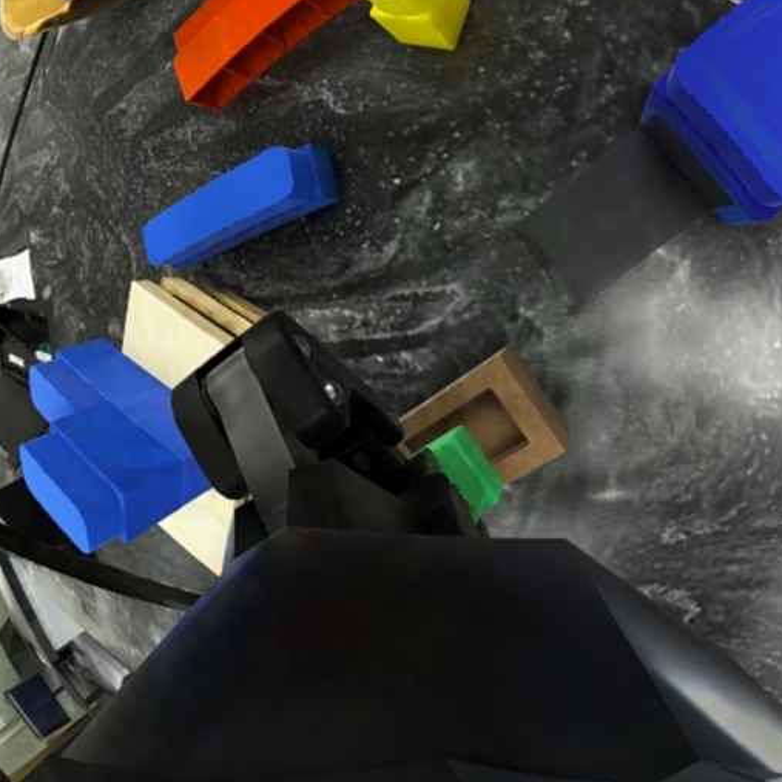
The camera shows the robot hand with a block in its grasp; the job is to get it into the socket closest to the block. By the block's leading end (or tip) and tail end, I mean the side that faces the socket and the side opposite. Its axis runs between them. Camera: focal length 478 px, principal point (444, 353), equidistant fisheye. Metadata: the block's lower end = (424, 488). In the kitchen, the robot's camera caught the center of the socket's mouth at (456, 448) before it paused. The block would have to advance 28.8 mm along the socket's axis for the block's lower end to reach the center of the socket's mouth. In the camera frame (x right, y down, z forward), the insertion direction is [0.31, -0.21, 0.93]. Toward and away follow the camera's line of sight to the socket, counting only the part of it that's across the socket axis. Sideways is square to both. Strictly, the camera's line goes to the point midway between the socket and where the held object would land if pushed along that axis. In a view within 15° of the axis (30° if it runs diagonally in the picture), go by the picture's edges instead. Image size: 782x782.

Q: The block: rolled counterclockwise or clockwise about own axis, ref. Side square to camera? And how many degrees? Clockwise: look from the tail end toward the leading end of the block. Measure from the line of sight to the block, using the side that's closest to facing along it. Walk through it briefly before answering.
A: Across its leading end, its midline runs from (403, 460) to (445, 516)
Square to the camera, that would run from (393, 469) to (454, 507)
So it's rolled about 24° clockwise
Answer: 24° clockwise

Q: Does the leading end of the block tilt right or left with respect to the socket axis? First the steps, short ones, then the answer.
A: Leading end at (424, 488)
10 mm back along its center line: (418, 498)
If it were straight, that would be at (416, 499)
The difference has a component of 1.0 px right
At about 2.39 px/mm, that's 1.0 / 2.39 = 0.4 mm
Its tail end leans asin(0.4 / 10) = 2° that way, so its leading end points left
Answer: left

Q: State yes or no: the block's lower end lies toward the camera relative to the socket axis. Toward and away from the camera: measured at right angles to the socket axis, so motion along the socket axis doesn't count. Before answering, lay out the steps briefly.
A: Leading end at (424, 488), socket at (456, 448)
Gap along the axis ≈ 28.8 mm
Pushed straight in, it lands at (444, 461)
Its miss has a component of 17.7 px away from the camera
Scale that way ≈ 1.78 px/mm
Offset = 17.7 / 1.78 = 9.9 mm
Answer: no

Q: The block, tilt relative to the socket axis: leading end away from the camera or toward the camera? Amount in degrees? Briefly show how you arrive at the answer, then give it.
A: Leading end at (424, 488)
10 mm back along its center line: (418, 498)
If it were straight, that would be at (416, 499)
The difference has a component of 2.0 px toward the camera
At about 1.89 px/mm, that's 2.0 / 1.89 = 1.1 mm
Its tail end leans asin(1.1 / 10) = 6° that way, so its leading end points away from the camera
Answer: 6° away

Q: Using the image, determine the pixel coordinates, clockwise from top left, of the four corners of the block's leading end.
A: (351, 491), (461, 423), (504, 483), (391, 544)

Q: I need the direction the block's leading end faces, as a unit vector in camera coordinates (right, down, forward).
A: [0.22, -0.15, 0.96]

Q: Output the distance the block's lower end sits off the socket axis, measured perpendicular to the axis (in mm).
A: 10.0
